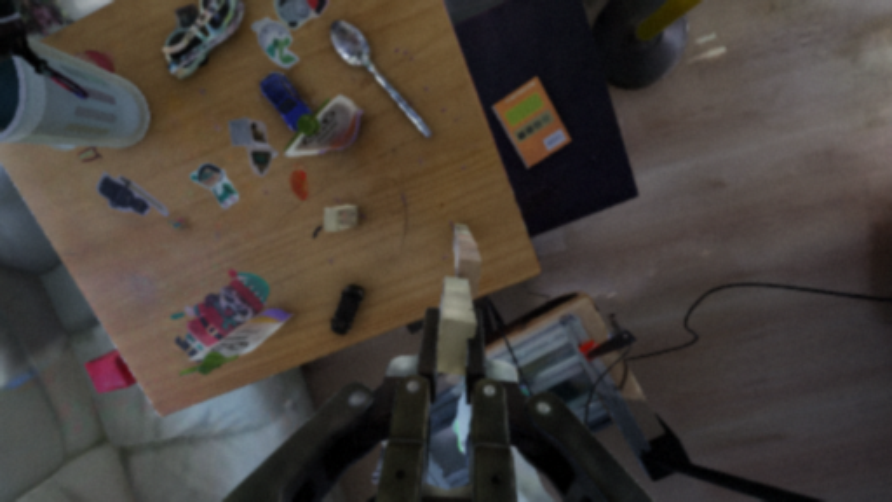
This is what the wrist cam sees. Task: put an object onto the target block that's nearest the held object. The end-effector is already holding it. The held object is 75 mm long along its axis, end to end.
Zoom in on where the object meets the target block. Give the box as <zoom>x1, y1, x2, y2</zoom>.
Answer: <zoom>380, 210, 560, 390</zoom>
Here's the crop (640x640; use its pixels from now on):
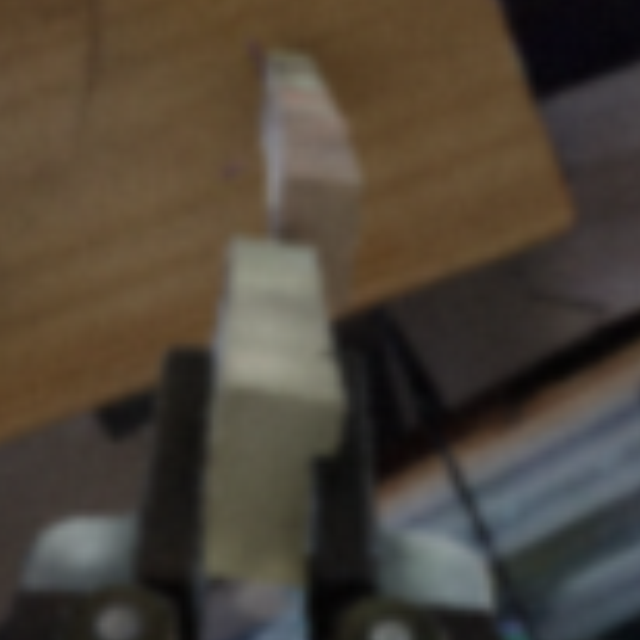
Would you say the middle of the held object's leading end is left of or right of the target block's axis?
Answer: Left
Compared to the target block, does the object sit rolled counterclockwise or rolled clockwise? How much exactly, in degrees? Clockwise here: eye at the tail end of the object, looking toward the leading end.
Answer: Clockwise, 3°
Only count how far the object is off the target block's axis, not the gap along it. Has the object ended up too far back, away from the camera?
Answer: Yes
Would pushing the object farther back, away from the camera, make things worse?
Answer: Yes
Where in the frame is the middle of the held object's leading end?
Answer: (261,305)
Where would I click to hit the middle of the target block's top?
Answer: (315,246)
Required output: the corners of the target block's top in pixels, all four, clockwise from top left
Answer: (281,175), (365,183), (349,315), (267,307)
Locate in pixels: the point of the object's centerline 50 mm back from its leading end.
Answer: (262,413)
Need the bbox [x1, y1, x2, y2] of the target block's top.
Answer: [267, 175, 365, 315]
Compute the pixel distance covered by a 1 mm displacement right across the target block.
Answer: 5.5
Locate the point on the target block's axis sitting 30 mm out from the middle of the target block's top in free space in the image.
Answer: (323,297)
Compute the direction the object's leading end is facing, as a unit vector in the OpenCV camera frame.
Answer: [0.02, -0.17, 0.99]
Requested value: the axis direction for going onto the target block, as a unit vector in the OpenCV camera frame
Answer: [0.03, -0.19, 0.98]
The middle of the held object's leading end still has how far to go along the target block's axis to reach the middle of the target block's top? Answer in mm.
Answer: Can't tell exactly from this far: probably 0 to 16 mm. A closer look would help.
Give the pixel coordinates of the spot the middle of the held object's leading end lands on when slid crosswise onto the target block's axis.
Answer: (316,251)
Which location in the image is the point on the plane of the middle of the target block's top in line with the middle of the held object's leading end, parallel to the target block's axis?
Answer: (261,300)
